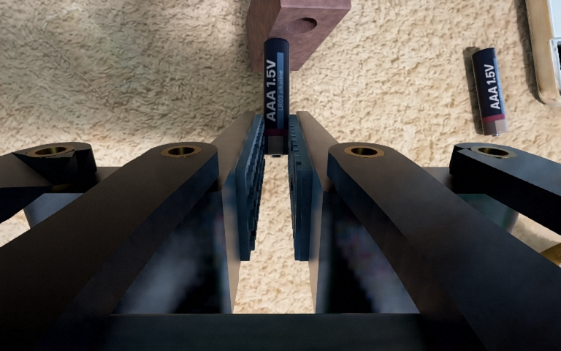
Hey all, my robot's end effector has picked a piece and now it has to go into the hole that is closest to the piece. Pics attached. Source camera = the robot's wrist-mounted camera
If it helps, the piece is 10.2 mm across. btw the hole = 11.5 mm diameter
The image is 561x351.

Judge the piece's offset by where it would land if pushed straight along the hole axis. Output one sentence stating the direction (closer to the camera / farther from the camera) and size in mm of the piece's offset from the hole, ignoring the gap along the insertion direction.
The piece is 3.5 mm farther from the camera.
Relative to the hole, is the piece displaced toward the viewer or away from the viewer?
Away from the viewer
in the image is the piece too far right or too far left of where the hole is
too far left
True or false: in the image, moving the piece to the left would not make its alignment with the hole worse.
False
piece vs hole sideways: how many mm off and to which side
10.3 mm, left
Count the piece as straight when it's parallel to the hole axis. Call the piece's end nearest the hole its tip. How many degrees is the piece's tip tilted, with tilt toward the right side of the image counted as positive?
7°
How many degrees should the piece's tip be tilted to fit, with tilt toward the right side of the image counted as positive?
-7°
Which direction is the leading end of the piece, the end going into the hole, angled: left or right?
right
